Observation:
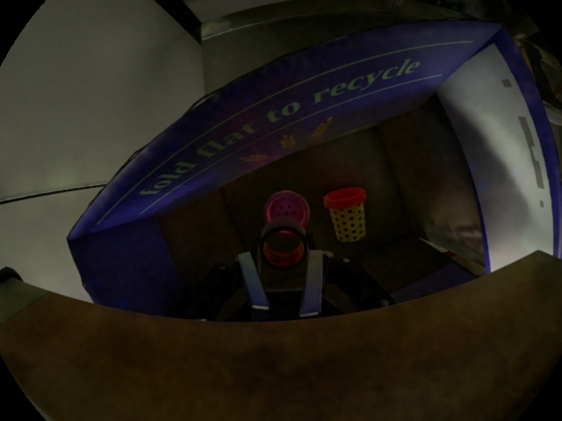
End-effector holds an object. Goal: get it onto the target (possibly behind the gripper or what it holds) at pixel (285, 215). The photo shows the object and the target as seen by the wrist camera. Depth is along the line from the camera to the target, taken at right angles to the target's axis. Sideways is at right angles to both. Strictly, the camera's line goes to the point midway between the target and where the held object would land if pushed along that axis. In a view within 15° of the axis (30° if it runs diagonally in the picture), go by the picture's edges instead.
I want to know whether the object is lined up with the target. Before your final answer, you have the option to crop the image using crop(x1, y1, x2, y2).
crop(220, 150, 360, 290)
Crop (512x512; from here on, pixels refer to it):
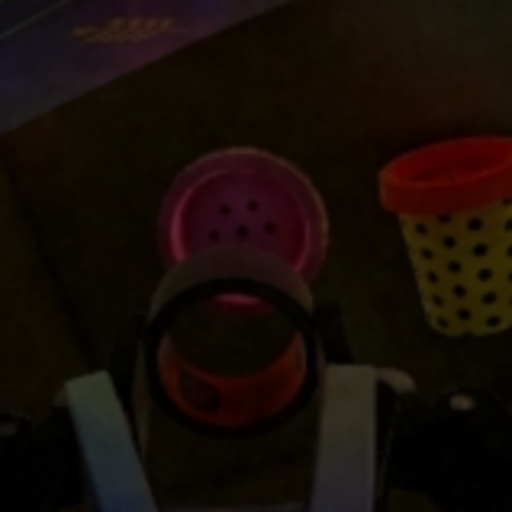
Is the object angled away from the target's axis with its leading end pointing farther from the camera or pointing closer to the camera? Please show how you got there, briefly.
Leading end at (232, 320)
20 mm back along its center line: (232, 352)
If it were straight, that would be at (223, 343)
The difference has a component of 4.3 px farther from the camera
At about 3.64 px/mm, that's 4.3 / 3.64 = 1.2 mm
Its rear end leans asin(1.2 / 20) = 3° that way, so its leading end points closer to the camera
Final answer: closer
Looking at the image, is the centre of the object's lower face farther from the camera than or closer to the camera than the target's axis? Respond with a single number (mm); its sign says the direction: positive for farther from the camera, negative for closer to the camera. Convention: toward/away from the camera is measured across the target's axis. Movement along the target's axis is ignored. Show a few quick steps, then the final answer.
Leading end at (232, 320), target at (239, 237)
Gap along the axis ≈ 16.1 mm
Pushed straight on, it lands at (238, 304)
Its miss has a component of 61.7 px farther from the camera
Scale that way ≈ 3.25 px/mm
Offset = 61.7 / 3.25 = 19.0 mm
Final answer: 19.0
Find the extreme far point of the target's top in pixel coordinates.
(206, 310)
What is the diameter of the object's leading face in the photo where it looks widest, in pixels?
164 px
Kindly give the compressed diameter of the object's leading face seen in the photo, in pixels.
148 px
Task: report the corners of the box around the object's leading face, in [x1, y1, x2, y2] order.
[150, 243, 314, 391]
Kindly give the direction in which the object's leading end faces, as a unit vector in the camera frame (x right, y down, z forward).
[0.01, -0.29, 0.96]
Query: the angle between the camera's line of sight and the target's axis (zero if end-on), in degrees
13°
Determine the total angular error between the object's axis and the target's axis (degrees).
9°
